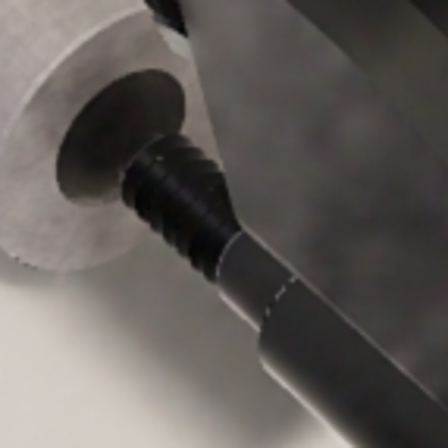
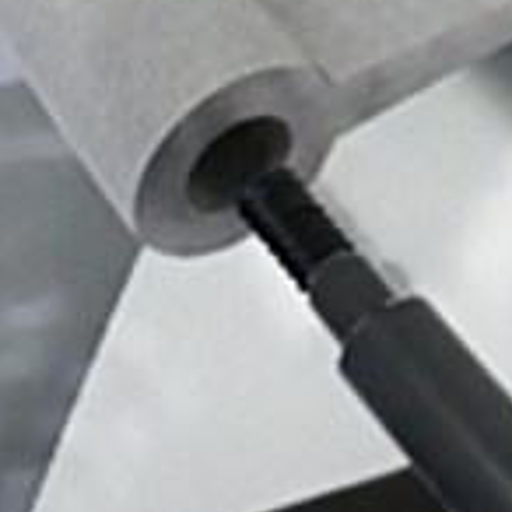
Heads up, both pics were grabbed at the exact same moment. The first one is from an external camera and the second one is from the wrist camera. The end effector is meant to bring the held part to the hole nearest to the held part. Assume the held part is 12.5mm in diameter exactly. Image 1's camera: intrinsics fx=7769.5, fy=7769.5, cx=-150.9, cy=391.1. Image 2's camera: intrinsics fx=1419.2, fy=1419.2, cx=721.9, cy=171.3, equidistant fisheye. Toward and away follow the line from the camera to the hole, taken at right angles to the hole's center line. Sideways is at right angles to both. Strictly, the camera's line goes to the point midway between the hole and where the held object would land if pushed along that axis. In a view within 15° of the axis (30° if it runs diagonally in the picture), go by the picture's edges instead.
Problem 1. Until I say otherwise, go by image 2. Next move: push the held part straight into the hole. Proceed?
Yes. It's lined up and straight, so push it straight in.
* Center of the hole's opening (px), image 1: x=121, y=138
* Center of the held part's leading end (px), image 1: x=141, y=157
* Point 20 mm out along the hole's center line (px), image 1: x=258, y=260
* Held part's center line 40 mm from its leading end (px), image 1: x=418, y=410
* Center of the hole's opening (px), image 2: x=239, y=165
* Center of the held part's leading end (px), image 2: x=256, y=180
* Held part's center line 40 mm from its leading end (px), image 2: x=469, y=438
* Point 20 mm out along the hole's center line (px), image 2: x=338, y=284
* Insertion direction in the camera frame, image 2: [-0.68, -0.64, 0.36]
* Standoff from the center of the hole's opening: 2.7 mm
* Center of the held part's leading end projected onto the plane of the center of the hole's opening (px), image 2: x=243, y=164
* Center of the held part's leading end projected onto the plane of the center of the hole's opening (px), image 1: x=123, y=141
